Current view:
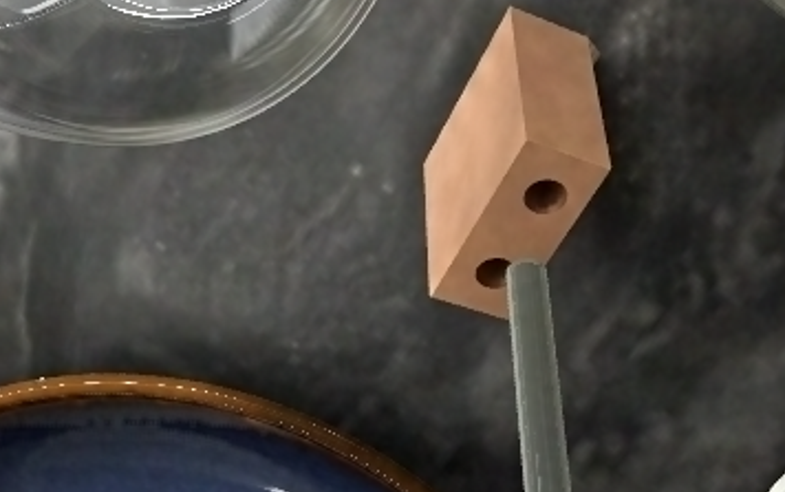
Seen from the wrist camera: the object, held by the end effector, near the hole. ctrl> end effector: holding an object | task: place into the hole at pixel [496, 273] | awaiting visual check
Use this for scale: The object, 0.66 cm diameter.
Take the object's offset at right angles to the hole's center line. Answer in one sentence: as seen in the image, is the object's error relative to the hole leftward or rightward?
Its error is rightward.
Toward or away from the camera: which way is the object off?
Toward the camera
